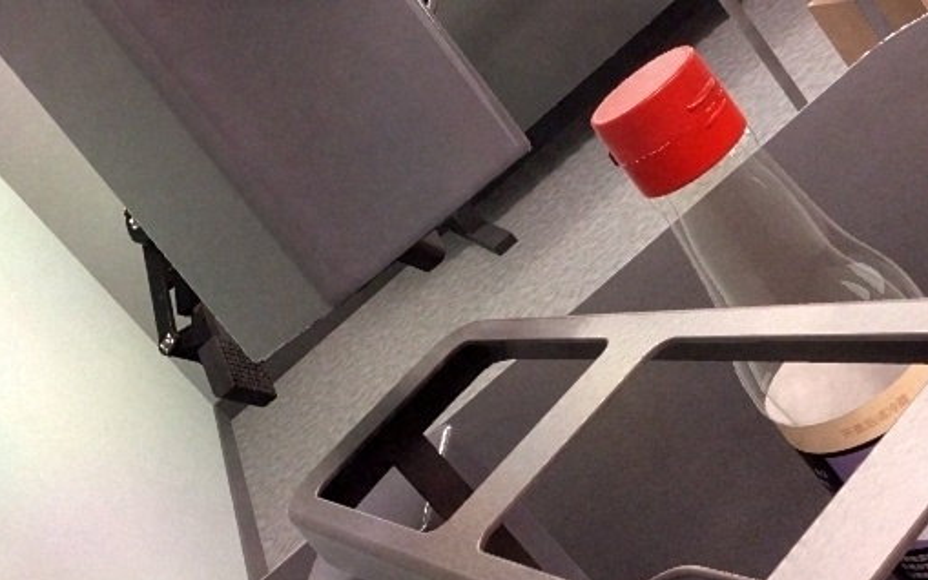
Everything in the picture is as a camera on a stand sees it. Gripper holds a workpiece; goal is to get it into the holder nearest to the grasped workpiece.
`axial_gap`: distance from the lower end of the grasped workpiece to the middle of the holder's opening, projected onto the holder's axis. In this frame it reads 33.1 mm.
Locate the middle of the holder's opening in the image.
[450, 424]

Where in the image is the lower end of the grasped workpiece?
[384, 264]

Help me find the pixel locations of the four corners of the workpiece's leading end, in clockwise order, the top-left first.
[248, 369], [413, 235], [546, 138], [344, 304]

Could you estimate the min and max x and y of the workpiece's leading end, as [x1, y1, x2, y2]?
[248, 138, 546, 369]

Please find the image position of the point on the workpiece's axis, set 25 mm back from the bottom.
[291, 146]

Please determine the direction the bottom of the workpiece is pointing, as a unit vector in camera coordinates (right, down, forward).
[0.62, 0.78, 0.10]

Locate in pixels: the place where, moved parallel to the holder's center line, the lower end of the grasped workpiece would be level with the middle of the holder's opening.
[505, 404]

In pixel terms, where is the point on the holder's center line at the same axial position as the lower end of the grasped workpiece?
[333, 292]

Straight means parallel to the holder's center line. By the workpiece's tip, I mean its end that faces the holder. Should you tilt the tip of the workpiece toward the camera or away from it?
away

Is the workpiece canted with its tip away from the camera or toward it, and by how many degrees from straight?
Tip toward the camera, 10.5°

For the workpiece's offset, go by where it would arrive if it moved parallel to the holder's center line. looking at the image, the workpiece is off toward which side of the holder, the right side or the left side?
the right side

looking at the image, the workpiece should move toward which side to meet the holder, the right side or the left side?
the left side

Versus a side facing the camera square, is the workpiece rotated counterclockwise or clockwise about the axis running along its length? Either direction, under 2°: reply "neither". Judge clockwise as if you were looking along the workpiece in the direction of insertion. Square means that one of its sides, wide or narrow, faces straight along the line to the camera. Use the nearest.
Counterclockwise

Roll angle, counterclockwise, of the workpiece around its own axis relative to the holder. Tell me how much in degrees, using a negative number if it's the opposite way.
5.1

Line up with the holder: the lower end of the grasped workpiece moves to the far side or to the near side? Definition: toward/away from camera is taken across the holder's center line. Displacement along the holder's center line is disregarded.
Far side

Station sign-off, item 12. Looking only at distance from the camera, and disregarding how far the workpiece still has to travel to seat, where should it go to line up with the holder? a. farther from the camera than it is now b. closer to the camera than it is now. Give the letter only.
a
